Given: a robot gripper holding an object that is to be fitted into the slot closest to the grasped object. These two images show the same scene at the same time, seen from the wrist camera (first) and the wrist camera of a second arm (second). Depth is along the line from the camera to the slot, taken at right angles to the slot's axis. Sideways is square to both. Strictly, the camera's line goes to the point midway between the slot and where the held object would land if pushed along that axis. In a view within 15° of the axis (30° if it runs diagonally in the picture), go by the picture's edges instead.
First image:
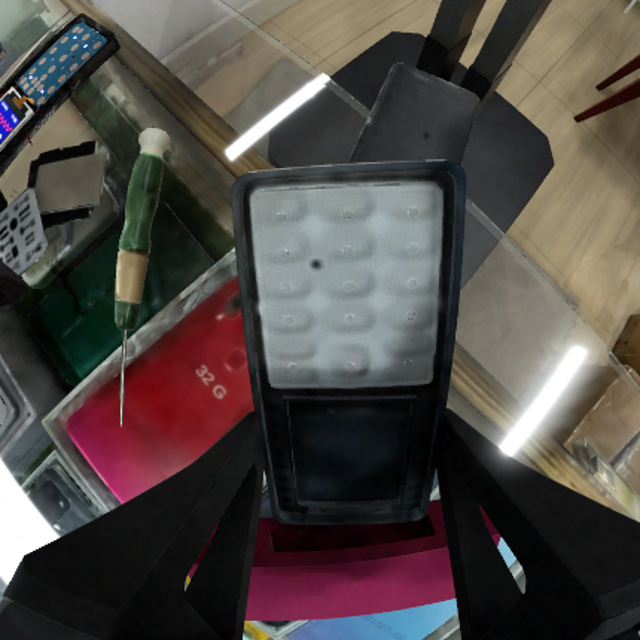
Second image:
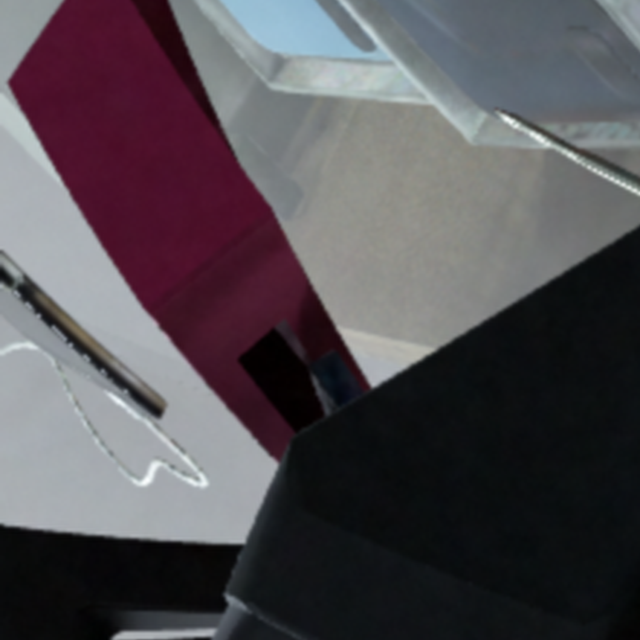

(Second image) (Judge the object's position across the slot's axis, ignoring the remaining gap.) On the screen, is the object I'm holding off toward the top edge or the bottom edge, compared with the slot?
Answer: top
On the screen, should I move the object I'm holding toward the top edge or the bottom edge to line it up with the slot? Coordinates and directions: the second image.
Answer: bottom
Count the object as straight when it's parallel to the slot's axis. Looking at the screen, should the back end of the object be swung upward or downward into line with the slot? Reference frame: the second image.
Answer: upward
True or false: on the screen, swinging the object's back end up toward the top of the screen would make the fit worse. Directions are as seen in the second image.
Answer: False
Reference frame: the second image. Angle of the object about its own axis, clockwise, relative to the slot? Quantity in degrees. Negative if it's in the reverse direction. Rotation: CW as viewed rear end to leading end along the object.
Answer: +6
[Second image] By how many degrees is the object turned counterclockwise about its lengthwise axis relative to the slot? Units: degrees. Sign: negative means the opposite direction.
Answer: -6
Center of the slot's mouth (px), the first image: (352, 536)
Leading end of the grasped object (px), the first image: (349, 519)
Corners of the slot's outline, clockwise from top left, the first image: (270, 530), (428, 514), (436, 534), (268, 552)
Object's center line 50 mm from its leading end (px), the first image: (348, 411)
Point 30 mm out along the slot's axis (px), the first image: (350, 474)
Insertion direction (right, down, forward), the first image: [0.05, 0.99, 0.16]
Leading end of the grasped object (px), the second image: (337, 407)
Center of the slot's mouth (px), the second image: (303, 397)
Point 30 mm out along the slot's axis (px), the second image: (429, 539)
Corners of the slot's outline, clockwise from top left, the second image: (236, 359), (284, 318), (357, 427), (320, 462)
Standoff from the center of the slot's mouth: 5.0 mm
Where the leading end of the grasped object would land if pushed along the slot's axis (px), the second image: (317, 383)
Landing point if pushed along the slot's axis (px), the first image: (349, 528)
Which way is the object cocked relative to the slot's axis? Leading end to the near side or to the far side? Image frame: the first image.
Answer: Far side
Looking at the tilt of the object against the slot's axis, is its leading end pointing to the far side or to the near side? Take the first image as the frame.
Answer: Far side
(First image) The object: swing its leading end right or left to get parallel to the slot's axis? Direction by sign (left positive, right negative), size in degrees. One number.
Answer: -1
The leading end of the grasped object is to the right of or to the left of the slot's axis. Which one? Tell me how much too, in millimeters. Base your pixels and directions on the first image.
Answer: Left, 0.7 mm
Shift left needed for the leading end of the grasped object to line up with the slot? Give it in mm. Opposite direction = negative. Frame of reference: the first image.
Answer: -0.7
